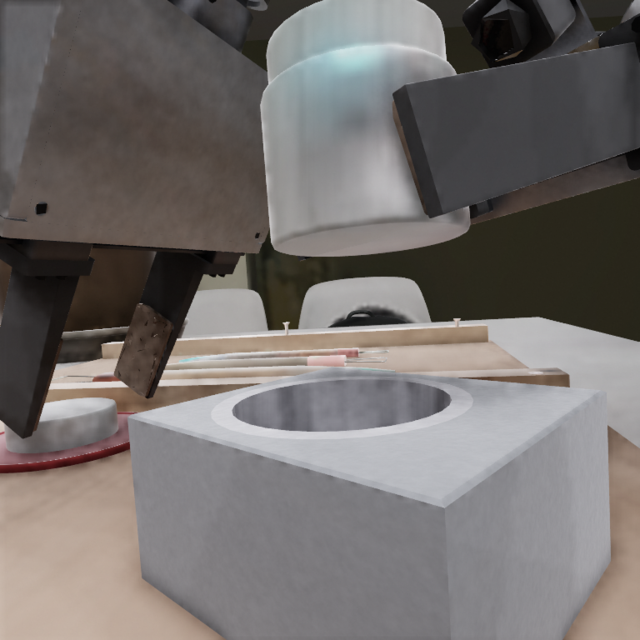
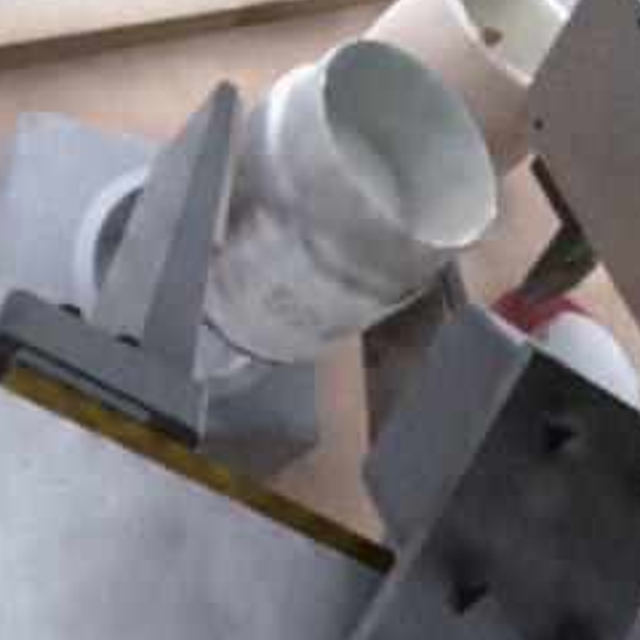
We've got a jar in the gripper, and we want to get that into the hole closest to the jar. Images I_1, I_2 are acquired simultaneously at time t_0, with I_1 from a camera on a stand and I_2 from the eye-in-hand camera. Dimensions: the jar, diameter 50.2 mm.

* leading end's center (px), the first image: (369, 242)
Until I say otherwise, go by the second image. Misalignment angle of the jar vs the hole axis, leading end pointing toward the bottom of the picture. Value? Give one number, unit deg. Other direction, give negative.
-4
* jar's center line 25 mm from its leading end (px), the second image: (332, 196)
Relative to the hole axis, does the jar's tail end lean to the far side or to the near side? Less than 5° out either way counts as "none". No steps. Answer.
none
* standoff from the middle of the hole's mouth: 39 mm
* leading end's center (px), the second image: (265, 247)
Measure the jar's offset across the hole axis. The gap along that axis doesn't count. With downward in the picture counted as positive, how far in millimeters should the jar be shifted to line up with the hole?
-8 mm
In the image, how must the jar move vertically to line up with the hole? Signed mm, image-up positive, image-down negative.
+8 mm
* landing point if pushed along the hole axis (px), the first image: (377, 390)
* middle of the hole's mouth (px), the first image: (340, 400)
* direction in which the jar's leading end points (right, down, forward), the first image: [0.08, 1.00, -0.01]
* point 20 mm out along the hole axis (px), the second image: (228, 233)
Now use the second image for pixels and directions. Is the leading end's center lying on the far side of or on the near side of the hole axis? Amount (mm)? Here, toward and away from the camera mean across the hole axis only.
11 mm to the near side
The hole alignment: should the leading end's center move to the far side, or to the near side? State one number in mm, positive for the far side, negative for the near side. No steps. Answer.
11
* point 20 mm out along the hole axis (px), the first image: (335, 319)
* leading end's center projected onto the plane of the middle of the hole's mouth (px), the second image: (185, 322)
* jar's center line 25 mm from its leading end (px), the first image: (361, 146)
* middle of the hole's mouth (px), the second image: (191, 270)
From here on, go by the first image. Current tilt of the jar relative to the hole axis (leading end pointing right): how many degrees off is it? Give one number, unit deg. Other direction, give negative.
1
